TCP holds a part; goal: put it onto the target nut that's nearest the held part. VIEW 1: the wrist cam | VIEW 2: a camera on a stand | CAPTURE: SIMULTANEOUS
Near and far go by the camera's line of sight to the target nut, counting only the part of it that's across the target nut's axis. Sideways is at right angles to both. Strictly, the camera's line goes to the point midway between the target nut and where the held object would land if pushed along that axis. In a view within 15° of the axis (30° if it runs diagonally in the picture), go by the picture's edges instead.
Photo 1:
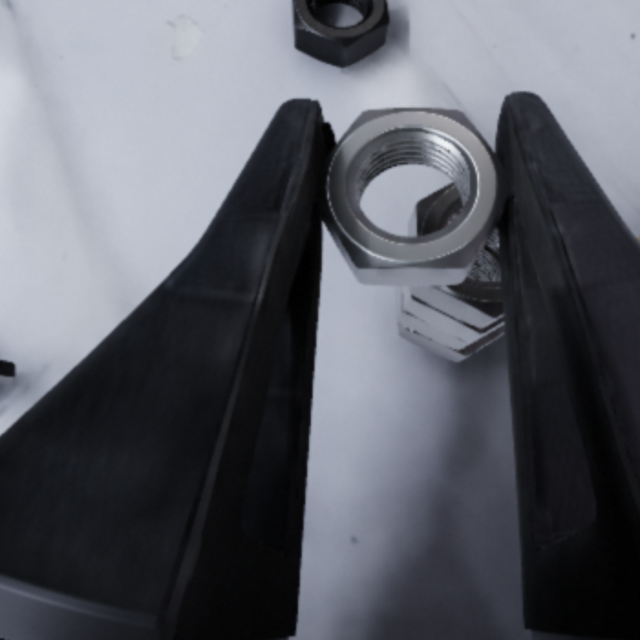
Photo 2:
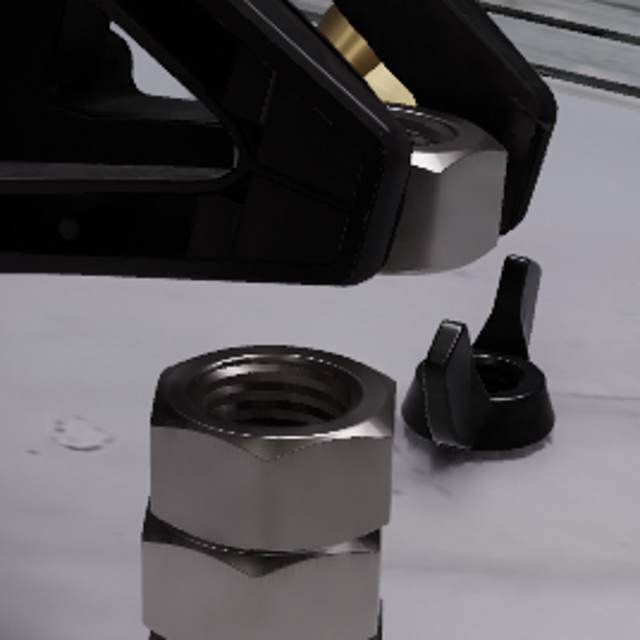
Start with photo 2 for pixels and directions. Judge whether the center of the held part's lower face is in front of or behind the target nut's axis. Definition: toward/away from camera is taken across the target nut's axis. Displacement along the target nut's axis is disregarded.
behind
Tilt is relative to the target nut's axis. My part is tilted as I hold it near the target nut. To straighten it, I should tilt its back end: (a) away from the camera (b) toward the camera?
b
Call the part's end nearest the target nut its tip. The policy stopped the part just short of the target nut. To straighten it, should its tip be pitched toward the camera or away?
Its tip should be pitched away from the camera.
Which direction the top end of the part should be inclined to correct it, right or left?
It should be inclined to the left.
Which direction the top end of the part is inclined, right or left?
It is inclined to the right.
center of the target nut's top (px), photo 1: (490, 236)
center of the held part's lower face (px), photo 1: (410, 211)
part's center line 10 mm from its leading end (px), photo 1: (411, 188)
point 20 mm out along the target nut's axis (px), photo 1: (522, 192)
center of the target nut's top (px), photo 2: (278, 388)
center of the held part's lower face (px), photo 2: (363, 244)
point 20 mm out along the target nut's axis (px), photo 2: (284, 193)
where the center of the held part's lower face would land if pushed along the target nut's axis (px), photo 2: (358, 345)
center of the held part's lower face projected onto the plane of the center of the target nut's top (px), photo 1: (401, 233)
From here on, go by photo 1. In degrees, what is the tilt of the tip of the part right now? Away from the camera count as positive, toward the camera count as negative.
+4°
